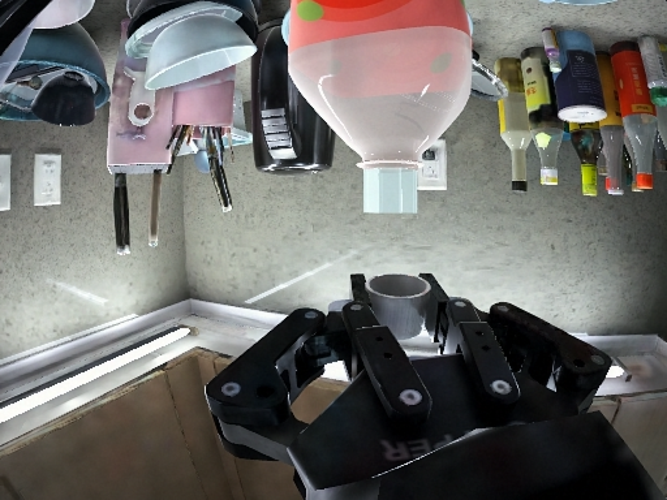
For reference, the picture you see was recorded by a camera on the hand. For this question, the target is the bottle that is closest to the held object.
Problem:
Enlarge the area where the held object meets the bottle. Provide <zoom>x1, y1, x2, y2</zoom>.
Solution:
<zoom>320, 170, 480, 330</zoom>
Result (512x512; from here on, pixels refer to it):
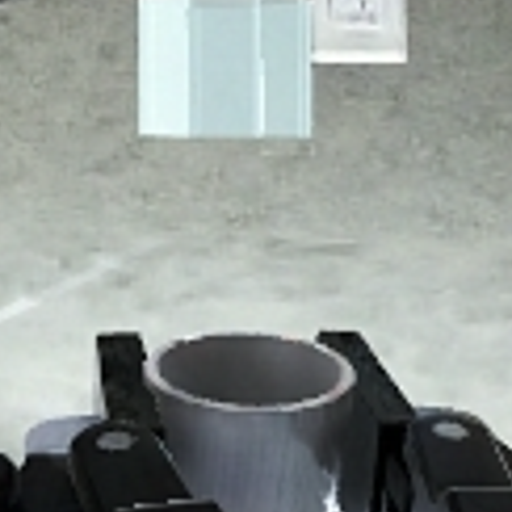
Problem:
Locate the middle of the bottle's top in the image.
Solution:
(225, 135)
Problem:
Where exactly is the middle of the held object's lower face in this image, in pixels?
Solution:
(250, 365)
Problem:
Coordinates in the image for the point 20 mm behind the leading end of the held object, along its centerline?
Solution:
(240, 482)
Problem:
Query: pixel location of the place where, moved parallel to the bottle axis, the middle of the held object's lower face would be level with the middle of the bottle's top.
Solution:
(254, 136)
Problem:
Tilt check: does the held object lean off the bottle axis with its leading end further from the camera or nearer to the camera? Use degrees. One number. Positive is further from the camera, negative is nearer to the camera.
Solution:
-9
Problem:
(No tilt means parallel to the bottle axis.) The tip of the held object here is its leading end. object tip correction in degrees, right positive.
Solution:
-2
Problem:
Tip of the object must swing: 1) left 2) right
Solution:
1
